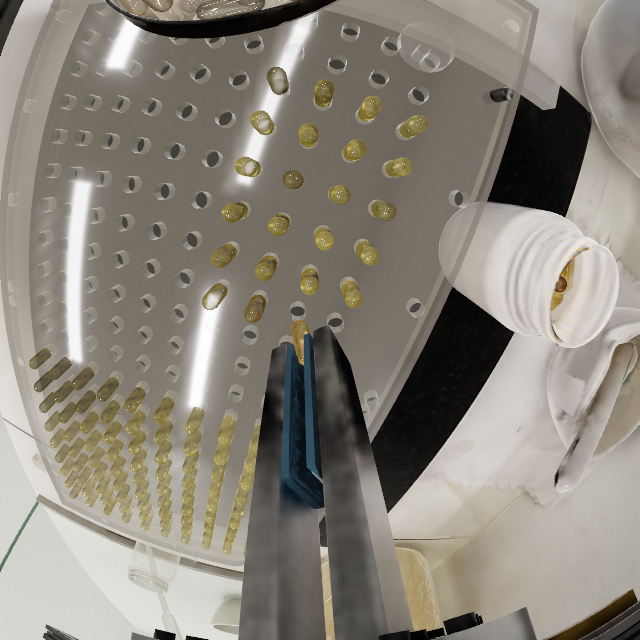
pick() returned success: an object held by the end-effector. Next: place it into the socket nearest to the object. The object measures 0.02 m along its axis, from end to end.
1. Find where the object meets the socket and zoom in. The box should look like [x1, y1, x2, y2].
[240, 260, 340, 360]
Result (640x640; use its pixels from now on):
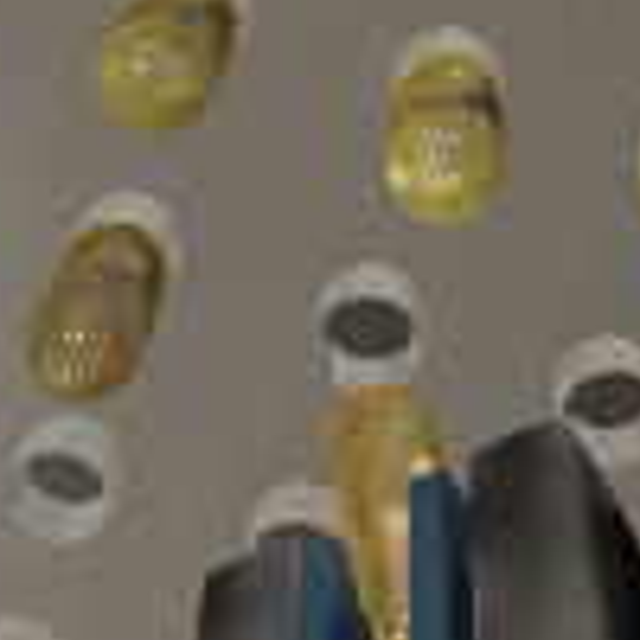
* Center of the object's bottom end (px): (370, 400)
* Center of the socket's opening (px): (367, 346)
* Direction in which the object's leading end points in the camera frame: [-0.21, -0.69, 0.69]
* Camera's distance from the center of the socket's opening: 11.9 cm
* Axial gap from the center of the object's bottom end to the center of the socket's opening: 4 mm
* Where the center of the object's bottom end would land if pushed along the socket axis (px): (373, 372)

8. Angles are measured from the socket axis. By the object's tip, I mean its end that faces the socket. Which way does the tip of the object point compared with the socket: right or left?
Left

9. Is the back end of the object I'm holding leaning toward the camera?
No.

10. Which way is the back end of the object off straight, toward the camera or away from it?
Away from the camera, by 20°.

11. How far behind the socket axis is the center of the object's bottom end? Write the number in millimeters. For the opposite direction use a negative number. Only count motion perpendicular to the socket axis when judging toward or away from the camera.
+2

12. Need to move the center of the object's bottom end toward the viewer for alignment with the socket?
Yes
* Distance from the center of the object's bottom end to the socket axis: 2 mm
